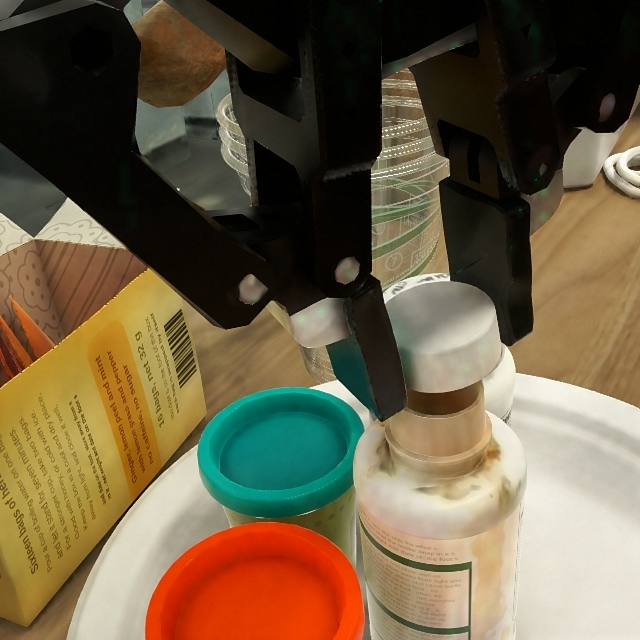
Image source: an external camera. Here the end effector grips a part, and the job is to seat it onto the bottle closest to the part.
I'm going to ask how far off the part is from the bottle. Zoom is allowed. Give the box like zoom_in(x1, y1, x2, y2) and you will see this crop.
zoom_in(340, 300, 530, 490)
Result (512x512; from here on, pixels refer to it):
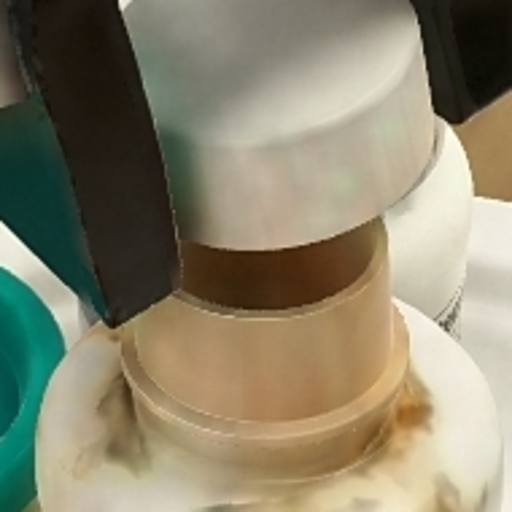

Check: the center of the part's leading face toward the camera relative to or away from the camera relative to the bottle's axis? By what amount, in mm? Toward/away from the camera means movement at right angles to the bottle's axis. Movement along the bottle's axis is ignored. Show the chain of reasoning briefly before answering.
Lower end at x=271, y=144, bottle at x=261, y=237
Gap along the axis ≈ 7.8 mm
Pushed straight on, it lands at x=271, y=218
Its miss has a component of 19.4 px away from the camera
Scale that way ≈ 7.02 px/mm
Offset = 19.4 / 7.02 = 2.8 mm
=> away, 2.8 mm

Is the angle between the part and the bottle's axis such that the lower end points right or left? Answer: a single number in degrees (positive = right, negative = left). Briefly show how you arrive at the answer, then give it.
Lower end at x=271, y=144
10 mm back along its center line: x=255, y=50
If it were straight, that would be at x=270, y=44
The difference has a component of 15.0 px left
At about 12.32 px/mm, that's 15.0 / 12.32 = 1.2 mm
Its upper end leans asin(1.2 / 10) = 7° that way, so its lower end points right
=> 7

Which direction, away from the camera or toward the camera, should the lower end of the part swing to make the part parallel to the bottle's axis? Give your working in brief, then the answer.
Lower end at x=271, y=144
10 mm back along its center line: x=255, y=50
If it were straight, that would be at x=270, y=44
The difference has a component of 5.2 px toward the camera
At about 6.47 px/mm, that's 5.2 / 6.47 = 0.8 mm
Its upper end leans asin(0.8 / 10) = 5° that way, so its lower end points away from the camera
=> toward

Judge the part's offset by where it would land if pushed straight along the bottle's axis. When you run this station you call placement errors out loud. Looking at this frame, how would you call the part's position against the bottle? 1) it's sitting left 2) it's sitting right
2

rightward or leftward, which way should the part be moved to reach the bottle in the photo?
leftward
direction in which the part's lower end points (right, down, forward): [0.22, 0.79, 0.57]
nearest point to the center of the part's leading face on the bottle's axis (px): x=261, y=163
